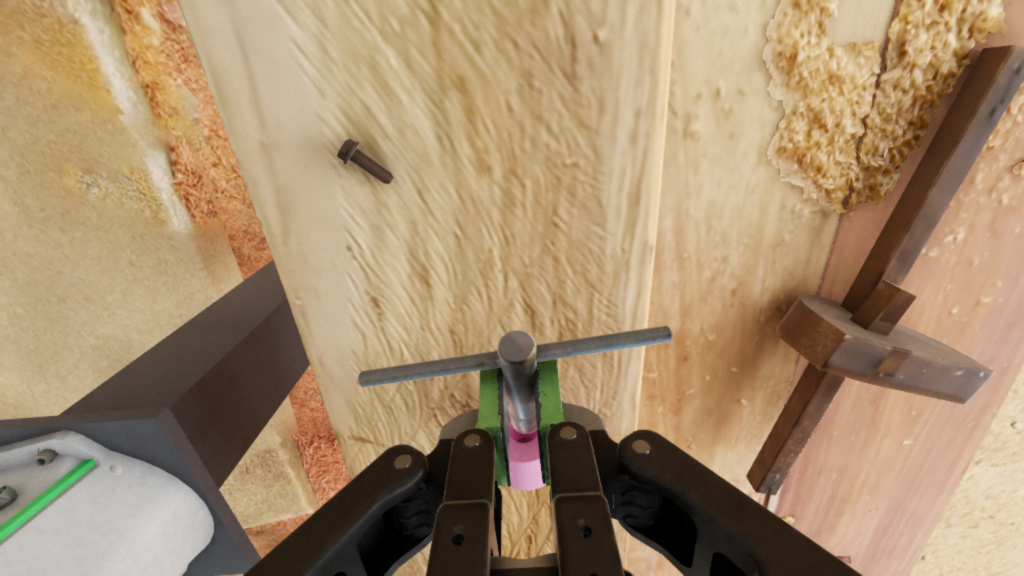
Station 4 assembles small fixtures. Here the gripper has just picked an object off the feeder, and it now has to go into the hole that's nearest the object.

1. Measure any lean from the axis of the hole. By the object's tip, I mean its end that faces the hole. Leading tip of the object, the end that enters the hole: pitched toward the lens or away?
Away

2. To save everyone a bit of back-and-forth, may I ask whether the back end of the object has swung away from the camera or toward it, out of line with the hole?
Toward

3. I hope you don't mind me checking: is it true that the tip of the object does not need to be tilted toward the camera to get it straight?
No

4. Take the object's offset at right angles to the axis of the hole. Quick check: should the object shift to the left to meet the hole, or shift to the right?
It should shift to the left.

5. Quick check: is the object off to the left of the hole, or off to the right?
It's off to the right.

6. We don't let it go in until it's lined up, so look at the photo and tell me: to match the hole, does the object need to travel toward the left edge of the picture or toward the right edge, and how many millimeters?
Toward the left edge, 2 mm
